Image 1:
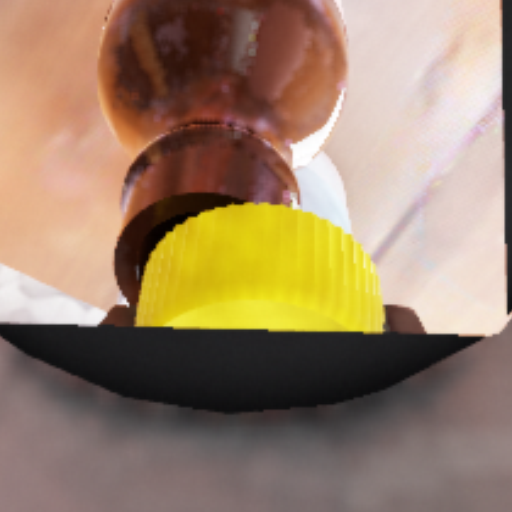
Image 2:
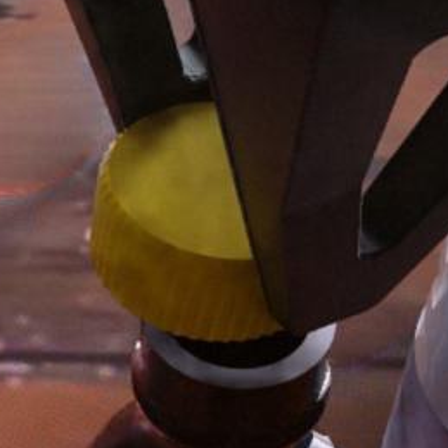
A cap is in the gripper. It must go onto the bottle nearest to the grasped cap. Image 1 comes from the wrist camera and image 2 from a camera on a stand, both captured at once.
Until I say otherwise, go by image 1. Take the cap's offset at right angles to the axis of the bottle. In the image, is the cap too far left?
No

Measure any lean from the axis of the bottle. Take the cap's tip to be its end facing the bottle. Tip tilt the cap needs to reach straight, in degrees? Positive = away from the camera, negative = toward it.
+5.8°
